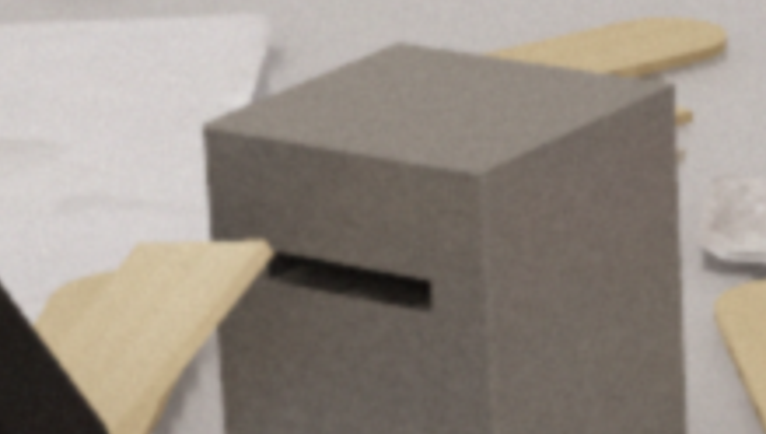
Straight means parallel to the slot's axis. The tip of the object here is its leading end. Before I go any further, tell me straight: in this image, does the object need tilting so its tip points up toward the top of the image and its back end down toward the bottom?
No
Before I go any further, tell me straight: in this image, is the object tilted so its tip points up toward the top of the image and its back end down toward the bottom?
Yes
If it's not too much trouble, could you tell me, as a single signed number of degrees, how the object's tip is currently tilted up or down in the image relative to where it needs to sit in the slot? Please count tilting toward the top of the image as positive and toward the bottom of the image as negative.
+24°
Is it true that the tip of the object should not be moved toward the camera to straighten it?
Yes
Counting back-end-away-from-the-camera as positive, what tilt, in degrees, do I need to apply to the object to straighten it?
-16 degrees
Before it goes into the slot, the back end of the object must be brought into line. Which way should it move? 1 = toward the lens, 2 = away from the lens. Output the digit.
1
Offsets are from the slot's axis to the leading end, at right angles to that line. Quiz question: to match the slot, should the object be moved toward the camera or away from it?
Away from it
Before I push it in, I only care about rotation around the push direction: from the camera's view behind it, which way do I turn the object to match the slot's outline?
Clockwise
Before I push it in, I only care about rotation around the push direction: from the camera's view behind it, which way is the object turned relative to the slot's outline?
Counterclockwise
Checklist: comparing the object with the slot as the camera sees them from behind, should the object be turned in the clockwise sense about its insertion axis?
Yes
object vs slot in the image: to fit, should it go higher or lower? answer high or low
low
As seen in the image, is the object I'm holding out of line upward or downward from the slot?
upward
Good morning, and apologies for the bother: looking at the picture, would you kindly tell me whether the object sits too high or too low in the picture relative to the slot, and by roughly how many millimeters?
Too high, by 8.7 mm
